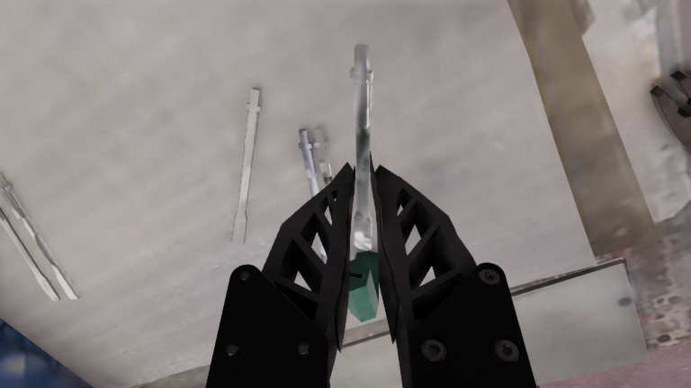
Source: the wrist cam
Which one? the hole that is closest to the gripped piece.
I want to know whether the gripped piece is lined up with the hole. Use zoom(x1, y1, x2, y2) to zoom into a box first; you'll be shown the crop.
zoom(310, 220, 410, 320)
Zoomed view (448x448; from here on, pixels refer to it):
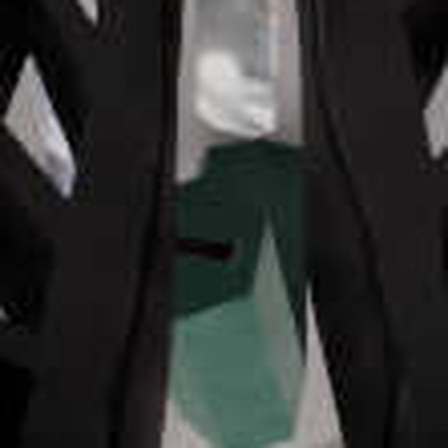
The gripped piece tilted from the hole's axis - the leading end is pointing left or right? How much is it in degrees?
Left, 10°
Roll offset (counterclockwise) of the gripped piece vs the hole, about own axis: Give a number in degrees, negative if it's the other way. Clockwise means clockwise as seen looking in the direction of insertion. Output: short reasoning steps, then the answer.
Across its leading end, its midline runs from (196, 119) to (273, 139)
Matched to the hole, that would run from (195, 122) to (273, 136)
So it's rolled about 5° clockwise
Final answer: -5
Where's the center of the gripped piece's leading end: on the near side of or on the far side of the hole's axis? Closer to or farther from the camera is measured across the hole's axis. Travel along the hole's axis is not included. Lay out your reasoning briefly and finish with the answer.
Leading end at (234, 129), hole at (191, 246)
Gap along the axis ≈ 10.0 mm
Pushed straight in, it lands at (245, 169)
Its miss has a component of 57.8 px to the far side
Scale that way ≈ 9.28 px/mm
Offset = 57.8 / 9.28 = 6.2 mm
Final answer: Far side
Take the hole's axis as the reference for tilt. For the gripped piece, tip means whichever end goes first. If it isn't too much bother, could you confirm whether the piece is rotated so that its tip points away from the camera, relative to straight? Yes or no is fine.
No
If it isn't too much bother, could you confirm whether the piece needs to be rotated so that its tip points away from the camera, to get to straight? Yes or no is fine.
Yes
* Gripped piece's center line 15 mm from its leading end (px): (234, 26)
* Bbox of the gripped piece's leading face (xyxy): [196, 115, 274, 141]
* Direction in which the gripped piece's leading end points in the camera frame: [0.03, 0.71, 0.70]
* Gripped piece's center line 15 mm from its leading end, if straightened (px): (217, 62)
